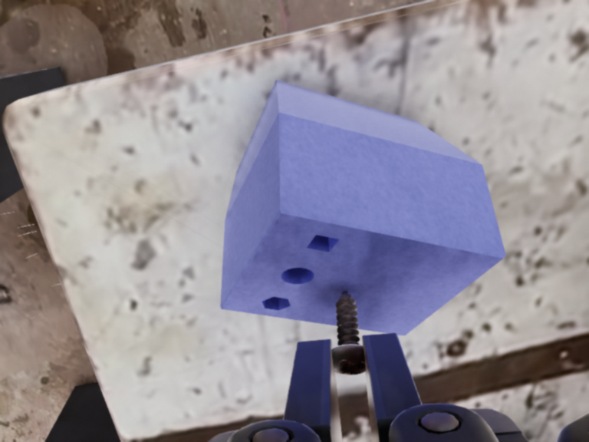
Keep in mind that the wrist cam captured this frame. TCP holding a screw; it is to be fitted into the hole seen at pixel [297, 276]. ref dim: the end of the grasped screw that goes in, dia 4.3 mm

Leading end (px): (344, 292)
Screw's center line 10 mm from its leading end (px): (347, 336)
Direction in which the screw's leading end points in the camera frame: [0.00, -0.77, 0.63]
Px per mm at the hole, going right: 5.1
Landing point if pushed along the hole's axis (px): (344, 291)
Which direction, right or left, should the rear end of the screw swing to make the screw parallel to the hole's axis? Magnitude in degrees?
1° right
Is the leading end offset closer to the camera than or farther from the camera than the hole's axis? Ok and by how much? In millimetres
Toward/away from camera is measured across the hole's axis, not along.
7.3 mm farther
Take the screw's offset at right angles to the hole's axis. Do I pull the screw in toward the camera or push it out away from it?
Pull it in toward the camera, 7.3 mm.
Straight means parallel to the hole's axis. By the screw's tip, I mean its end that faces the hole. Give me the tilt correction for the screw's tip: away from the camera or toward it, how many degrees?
Toward the camera, 5°
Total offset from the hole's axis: 11.8 mm
